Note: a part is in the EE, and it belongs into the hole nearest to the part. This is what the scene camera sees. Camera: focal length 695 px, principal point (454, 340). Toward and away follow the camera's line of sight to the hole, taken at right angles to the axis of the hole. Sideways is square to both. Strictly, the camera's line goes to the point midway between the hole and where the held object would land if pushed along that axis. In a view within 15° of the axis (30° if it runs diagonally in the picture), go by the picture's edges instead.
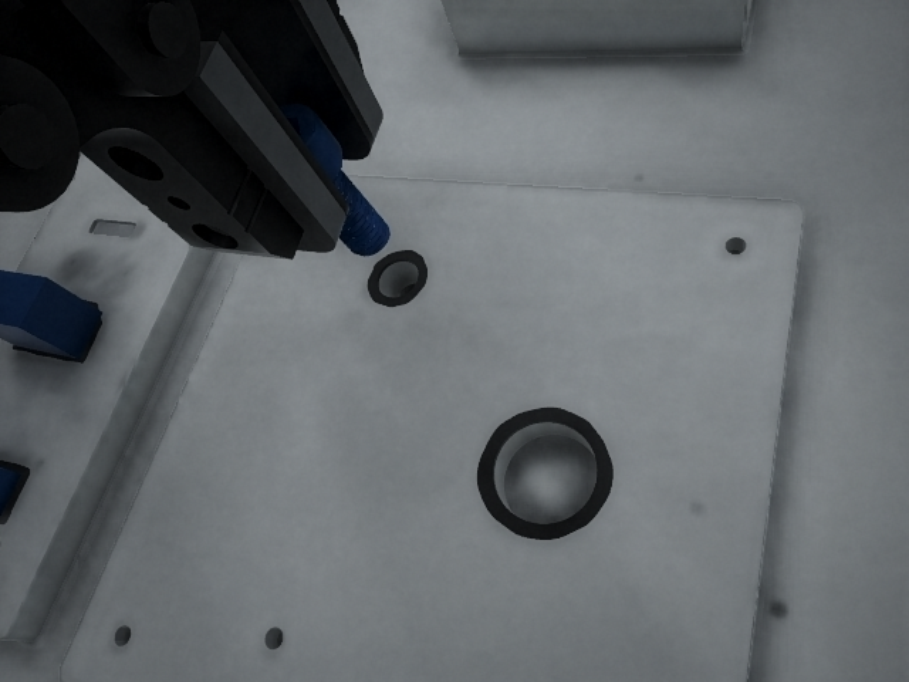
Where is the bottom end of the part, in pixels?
(370, 238)

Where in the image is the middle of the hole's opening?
(397, 278)

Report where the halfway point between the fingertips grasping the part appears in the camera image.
(288, 155)

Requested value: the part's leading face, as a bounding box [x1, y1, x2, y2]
[350, 219, 390, 258]

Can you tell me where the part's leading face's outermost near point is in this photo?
(379, 252)

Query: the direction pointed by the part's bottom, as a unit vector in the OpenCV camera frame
[0.37, 0.42, 0.83]

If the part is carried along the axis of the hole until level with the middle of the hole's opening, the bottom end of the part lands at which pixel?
(397, 276)

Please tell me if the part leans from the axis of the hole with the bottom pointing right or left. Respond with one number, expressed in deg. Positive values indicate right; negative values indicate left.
4

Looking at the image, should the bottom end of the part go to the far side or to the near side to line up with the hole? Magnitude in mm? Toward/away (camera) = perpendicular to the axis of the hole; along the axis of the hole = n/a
0 mm

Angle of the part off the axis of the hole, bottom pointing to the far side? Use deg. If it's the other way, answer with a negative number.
-4

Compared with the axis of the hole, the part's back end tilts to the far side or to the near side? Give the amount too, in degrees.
far side, 4 degrees
